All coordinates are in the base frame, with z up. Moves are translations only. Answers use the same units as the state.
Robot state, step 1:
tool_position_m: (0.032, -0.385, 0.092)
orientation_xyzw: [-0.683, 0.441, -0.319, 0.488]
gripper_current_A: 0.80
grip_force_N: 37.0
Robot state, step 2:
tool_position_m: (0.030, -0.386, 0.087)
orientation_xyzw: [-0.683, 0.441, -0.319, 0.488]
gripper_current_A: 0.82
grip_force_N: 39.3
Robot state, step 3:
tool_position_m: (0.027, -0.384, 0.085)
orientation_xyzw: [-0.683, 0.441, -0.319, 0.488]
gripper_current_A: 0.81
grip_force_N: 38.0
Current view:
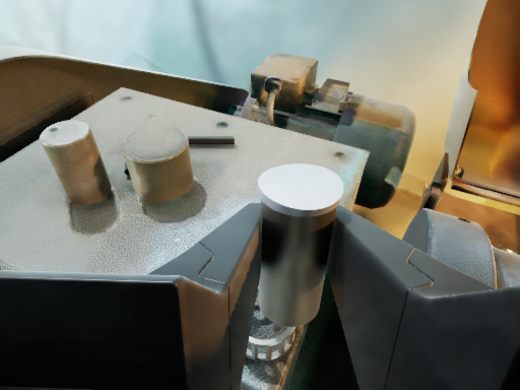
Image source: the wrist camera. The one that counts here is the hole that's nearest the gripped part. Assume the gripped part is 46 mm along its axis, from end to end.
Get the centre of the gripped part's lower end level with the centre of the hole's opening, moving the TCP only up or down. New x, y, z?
(0.027, -0.384, 0.069)
